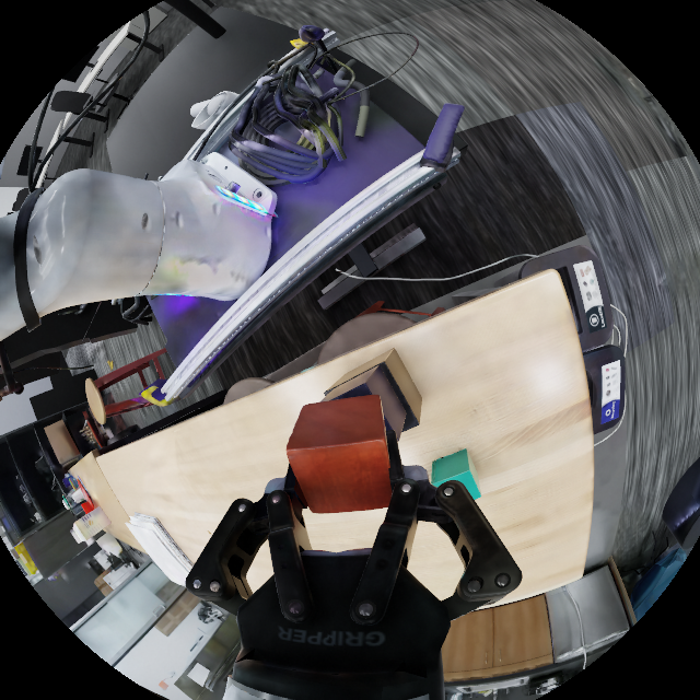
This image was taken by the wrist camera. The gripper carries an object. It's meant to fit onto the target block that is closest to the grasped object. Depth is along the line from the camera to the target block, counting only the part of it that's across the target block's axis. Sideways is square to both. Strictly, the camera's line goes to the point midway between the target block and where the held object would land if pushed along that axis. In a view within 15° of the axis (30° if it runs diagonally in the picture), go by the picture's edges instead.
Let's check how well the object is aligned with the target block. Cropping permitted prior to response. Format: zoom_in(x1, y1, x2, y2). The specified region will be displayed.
zoom_in(230, 320, 420, 510)
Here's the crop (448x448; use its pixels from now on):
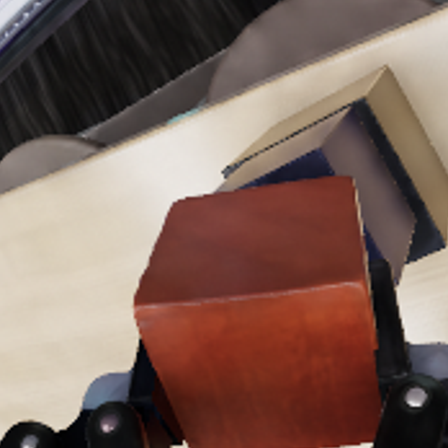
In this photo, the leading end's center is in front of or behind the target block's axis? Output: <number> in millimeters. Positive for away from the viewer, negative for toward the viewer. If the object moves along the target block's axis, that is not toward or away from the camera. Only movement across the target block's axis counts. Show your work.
Leading end at [279, 262], target block at [292, 250]
Gap along the axis ≈ 14.6 mm
Pushed straight on, it lands at [293, 240]
Its miss has a component of 8.5 px toward the viewer
Scale that way ≈ 2.8 px/mm
Offset = 8.5 / 2.8 = 3.0 mm
So: -3.0
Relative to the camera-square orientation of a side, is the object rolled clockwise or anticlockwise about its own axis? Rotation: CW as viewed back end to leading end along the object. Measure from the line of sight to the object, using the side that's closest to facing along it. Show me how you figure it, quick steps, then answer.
Across its leading end, its midline runs from [195, 272] to [366, 249]
Square to the camera, that would run from [192, 253] to [366, 268]
So it's rolled about 15° anticlockwise
So: anticlockwise
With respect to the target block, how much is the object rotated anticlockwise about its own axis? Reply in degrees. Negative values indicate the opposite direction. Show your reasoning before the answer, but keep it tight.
Across its leading end, its midline runs from [195, 272] to [366, 249]
Matched to the target block, that would run from [208, 296] to [355, 223]
So it's rolled about 21° clockwise
So: -21
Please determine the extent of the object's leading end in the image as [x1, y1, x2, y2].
[172, 169, 377, 337]
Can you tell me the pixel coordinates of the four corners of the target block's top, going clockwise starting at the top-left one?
[190, 211], [321, 148], [400, 287], [267, 335]
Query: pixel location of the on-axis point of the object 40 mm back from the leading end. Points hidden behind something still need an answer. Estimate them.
[270, 357]
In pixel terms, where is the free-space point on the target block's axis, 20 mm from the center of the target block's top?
[272, 281]
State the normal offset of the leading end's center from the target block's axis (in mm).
3.4 mm
